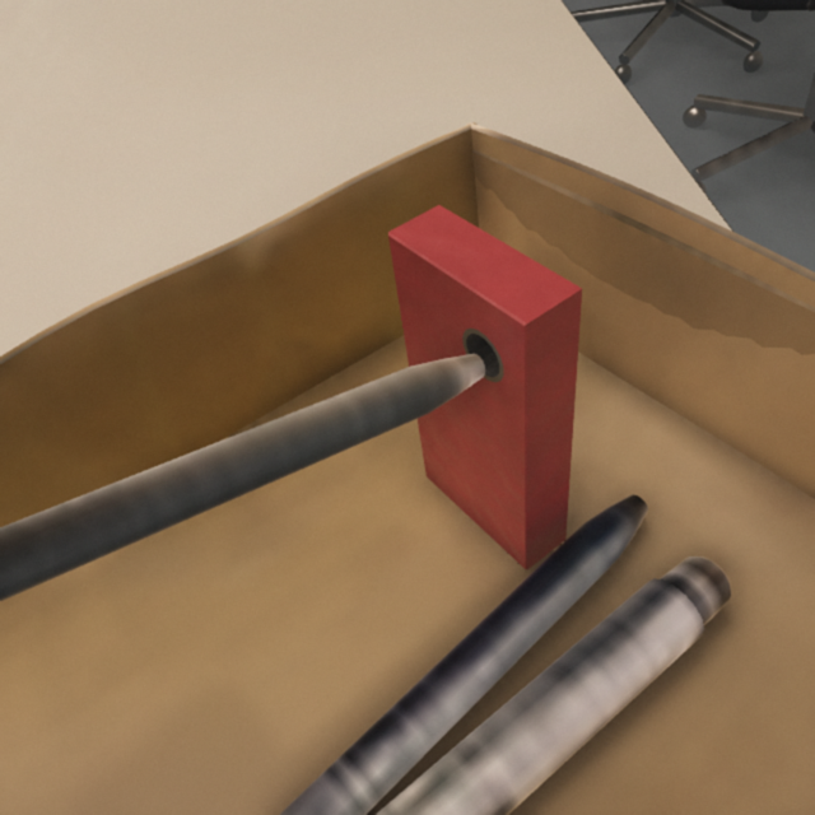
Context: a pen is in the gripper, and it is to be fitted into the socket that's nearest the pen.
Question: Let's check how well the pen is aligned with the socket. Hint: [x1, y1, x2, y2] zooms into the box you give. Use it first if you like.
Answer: [350, 280, 540, 470]
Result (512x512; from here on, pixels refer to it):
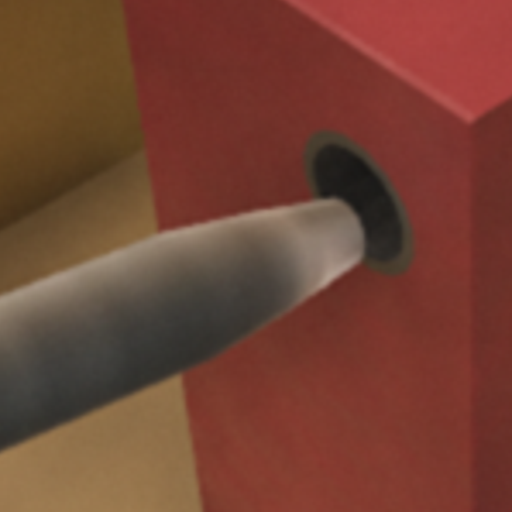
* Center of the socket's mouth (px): (357, 203)
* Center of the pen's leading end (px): (341, 231)
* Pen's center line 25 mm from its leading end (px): (97, 333)
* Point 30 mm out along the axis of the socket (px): (65, 391)
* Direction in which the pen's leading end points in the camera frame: [0.80, -0.34, 0.50]
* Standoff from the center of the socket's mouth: 1.7 mm
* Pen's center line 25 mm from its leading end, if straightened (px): (101, 386)
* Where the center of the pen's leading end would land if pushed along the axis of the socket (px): (356, 221)
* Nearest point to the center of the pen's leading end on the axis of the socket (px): (342, 213)
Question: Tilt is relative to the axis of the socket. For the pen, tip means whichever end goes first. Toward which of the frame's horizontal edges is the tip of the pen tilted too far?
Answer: Toward the bottom edge
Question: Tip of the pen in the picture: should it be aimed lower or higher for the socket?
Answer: higher
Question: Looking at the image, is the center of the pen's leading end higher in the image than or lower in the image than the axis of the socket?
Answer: Lower
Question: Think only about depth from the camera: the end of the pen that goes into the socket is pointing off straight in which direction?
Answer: Away from the camera
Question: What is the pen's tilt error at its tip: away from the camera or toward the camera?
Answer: The tip is off by 10° away from the camera.
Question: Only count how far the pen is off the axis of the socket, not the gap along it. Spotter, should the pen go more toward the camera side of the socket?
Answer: Yes
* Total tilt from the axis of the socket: 13°
